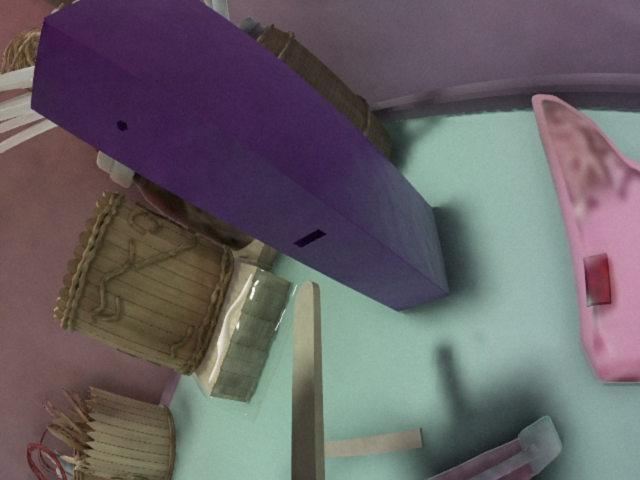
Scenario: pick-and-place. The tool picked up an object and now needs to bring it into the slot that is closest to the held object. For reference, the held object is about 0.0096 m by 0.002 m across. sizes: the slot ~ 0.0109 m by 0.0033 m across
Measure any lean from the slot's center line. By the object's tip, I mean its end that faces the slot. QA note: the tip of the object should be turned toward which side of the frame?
Right
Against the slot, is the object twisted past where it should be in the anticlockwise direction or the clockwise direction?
anticlockwise
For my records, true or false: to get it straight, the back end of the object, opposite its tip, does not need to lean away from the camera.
False
